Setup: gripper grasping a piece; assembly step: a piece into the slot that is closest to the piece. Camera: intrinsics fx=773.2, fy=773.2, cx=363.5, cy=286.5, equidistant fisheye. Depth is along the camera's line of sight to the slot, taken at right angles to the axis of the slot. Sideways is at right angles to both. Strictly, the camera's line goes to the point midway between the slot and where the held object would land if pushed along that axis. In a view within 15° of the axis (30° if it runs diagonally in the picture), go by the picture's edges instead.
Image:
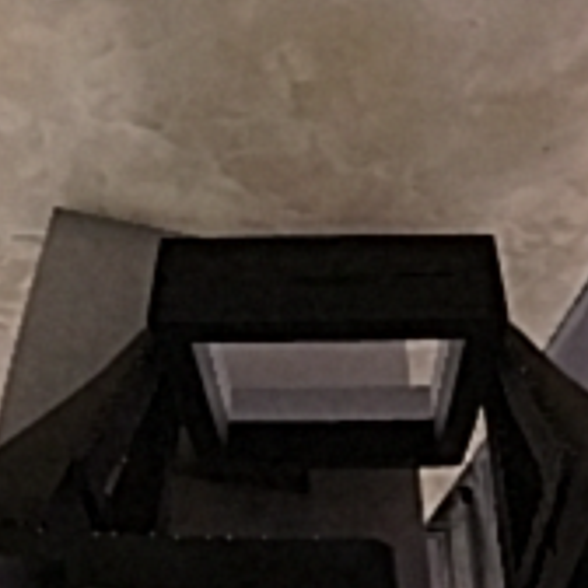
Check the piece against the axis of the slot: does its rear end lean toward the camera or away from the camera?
Toward

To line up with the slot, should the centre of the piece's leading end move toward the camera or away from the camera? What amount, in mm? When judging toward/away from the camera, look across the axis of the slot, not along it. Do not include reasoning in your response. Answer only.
Toward, 13.4 mm

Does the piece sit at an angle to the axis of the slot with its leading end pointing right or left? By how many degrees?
Right, 17°

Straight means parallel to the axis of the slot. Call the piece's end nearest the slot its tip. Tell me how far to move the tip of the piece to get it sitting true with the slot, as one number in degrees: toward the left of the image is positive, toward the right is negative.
17°
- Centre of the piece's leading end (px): [331, 435]
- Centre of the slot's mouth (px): [200, 442]
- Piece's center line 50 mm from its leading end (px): [328, 332]
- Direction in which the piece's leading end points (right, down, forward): [-0.02, 0.61, 0.79]
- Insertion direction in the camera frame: [-0.36, 0.62, 0.70]
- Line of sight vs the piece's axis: 26°
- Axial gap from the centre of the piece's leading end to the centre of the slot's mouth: 14.9 mm
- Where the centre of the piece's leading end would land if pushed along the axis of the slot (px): [314, 459]
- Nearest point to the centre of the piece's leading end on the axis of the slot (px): [211, 416]
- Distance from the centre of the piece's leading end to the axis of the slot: 33.2 mm
